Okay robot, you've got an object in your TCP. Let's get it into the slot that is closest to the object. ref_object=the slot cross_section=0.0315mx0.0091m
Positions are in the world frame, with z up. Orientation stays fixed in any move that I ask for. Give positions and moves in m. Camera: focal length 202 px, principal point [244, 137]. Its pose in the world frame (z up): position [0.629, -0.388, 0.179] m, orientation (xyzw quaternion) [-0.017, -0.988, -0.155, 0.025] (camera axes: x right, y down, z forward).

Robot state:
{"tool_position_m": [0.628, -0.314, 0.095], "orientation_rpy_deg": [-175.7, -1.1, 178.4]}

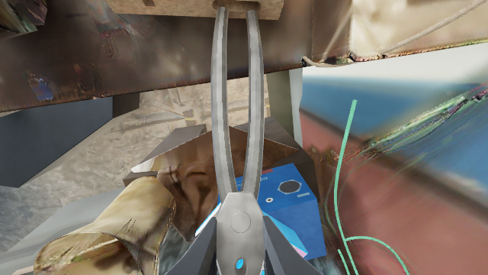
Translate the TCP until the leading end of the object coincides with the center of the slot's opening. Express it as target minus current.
[0.000, -0.004, -0.002]
